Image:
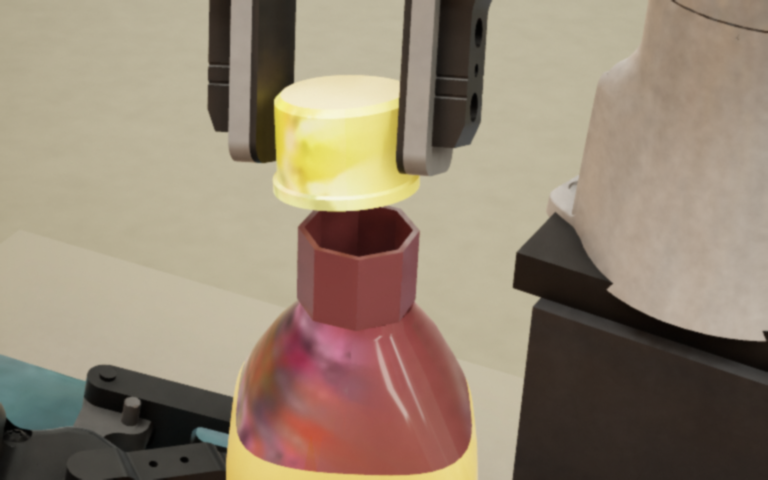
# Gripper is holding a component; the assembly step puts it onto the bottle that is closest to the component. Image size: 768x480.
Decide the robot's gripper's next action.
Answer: Swing the component's top 4 deg right and 9 deg to the near side, pivoting on its bottom. Shift the component 3.1 mm right. Then guide it straight on.
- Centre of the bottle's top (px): (358, 228)
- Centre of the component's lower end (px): (346, 187)
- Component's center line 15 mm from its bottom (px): (343, 124)
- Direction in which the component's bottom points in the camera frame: [0.03, 0.92, 0.38]
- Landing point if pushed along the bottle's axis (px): (345, 225)
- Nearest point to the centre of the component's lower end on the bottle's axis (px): (360, 190)
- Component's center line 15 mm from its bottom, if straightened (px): (348, 128)
